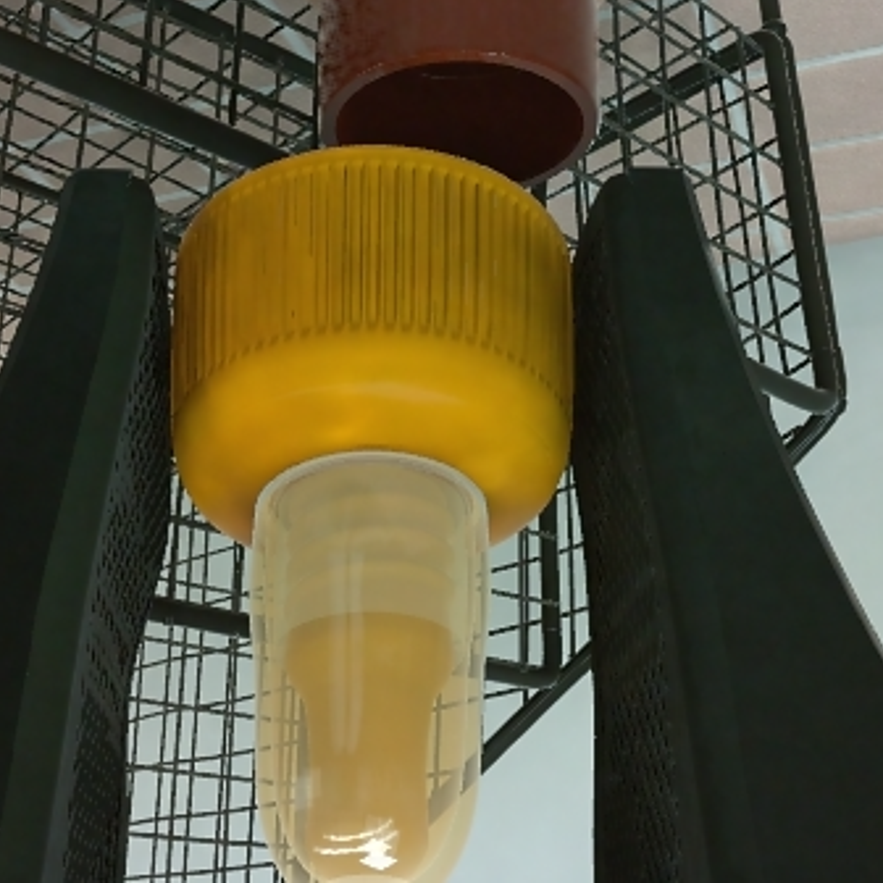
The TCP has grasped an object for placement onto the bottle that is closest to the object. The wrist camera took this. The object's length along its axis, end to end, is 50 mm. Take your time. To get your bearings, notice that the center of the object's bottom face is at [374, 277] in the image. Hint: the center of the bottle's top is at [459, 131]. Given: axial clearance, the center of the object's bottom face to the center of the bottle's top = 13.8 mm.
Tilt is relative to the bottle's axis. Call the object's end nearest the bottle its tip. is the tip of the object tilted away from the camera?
yes
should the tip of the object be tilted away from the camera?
no
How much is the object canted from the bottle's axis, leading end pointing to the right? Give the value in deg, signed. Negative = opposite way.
-1
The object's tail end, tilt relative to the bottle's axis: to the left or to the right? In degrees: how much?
1° right
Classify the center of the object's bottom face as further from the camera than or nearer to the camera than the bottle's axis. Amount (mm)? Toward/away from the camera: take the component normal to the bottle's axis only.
0.4 mm further
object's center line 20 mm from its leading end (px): [374, 488]
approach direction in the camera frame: [-0.01, -0.89, 0.45]
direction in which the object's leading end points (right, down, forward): [-0.02, -0.77, 0.63]
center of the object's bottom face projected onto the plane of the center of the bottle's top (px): [375, 134]
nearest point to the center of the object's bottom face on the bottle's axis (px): [462, 274]
